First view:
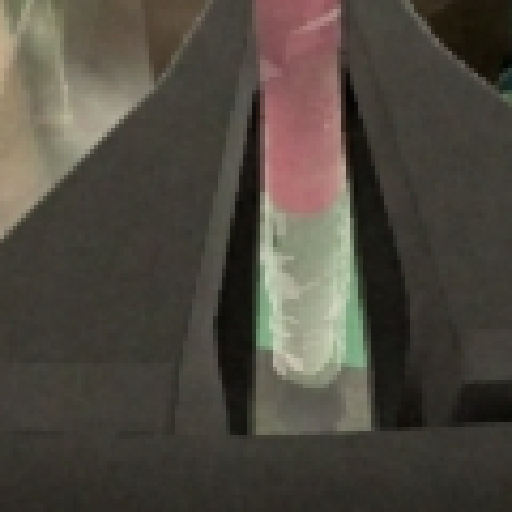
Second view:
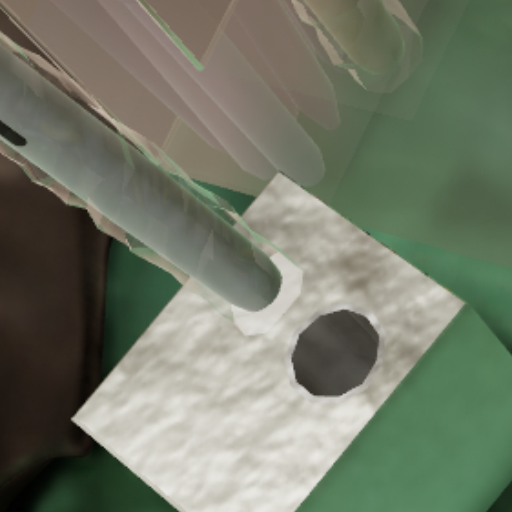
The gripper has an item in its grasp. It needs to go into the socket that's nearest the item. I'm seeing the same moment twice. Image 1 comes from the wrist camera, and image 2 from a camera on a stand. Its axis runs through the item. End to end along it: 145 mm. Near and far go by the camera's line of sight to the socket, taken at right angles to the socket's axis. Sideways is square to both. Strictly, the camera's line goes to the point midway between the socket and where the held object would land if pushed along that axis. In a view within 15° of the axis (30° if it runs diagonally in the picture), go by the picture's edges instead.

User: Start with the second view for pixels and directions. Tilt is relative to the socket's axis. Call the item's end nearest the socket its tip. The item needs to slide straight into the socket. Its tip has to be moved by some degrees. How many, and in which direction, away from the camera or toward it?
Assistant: 15.7 degrees, away from the camera.

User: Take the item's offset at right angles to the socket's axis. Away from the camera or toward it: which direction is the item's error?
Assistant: Away from the camera.

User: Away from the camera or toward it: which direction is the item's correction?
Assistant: Toward the camera.
